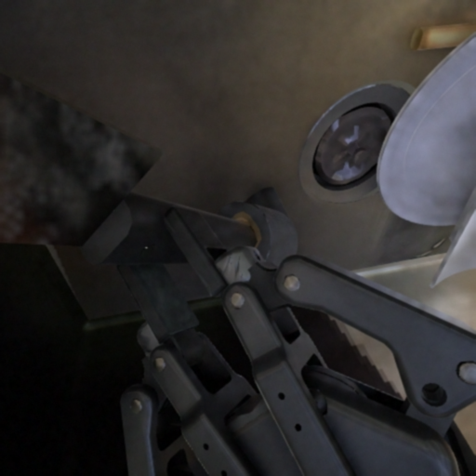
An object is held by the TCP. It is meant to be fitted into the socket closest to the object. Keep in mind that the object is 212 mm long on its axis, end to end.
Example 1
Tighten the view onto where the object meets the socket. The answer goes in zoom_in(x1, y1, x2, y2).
zoom_in(170, 200, 270, 300)
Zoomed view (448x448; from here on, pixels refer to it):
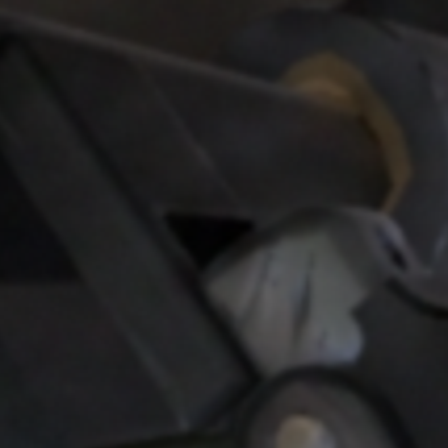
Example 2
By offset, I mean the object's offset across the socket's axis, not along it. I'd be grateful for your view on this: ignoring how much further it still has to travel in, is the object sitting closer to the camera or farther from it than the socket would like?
closer
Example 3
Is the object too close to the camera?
Yes.
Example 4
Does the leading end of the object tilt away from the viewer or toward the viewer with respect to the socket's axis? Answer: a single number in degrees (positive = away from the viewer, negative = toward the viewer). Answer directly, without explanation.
9
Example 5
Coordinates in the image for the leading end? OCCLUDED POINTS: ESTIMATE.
[307, 190]
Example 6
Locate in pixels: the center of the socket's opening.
[298, 177]
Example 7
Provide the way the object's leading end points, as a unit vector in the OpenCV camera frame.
[0.41, 0.06, 0.91]
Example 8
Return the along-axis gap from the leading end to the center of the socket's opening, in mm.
3.8 mm
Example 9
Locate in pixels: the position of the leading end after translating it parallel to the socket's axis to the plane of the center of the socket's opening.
[320, 191]
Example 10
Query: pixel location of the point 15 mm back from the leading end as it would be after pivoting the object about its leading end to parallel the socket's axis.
[248, 184]
